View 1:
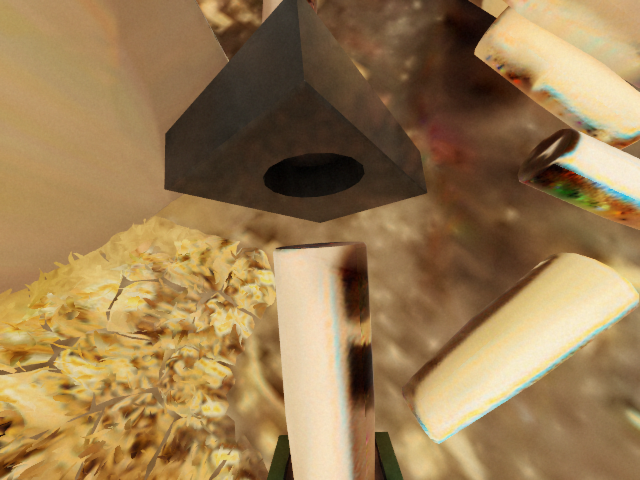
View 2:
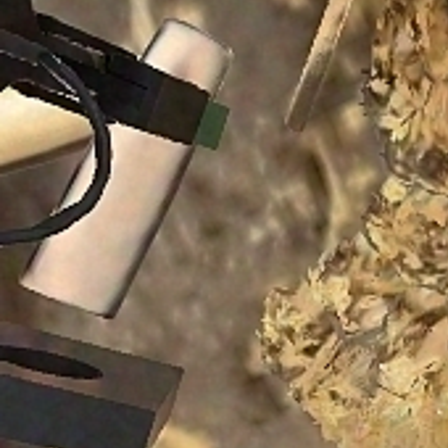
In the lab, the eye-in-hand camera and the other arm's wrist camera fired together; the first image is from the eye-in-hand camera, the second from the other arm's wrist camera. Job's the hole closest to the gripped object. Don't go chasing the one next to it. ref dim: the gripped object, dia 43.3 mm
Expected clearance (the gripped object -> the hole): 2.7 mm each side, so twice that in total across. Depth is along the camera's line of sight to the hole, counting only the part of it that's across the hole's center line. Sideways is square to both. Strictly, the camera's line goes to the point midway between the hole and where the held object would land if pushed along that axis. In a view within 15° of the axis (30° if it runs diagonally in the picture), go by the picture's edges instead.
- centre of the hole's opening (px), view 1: (314, 179)
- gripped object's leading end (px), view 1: (319, 244)
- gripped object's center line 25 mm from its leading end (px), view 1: (323, 297)
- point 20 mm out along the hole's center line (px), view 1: (317, 218)
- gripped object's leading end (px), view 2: (66, 301)
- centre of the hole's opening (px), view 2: (47, 362)
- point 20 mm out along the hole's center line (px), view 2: (58, 324)
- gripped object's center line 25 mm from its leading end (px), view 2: (89, 256)
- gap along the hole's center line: 32.5 mm
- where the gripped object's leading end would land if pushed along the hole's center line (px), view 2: (48, 362)
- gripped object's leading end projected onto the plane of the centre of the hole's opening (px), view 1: (313, 180)
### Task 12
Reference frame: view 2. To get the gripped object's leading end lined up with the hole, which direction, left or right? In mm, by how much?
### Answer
left, 0.6 mm
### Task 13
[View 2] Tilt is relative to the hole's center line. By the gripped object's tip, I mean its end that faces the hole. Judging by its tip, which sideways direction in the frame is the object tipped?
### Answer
Left
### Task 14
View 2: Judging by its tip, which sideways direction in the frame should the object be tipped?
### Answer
Right
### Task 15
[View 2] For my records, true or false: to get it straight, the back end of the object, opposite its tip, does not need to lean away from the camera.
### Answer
True
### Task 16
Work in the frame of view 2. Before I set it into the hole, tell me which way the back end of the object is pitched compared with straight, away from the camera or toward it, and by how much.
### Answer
Away from the camera by 7°
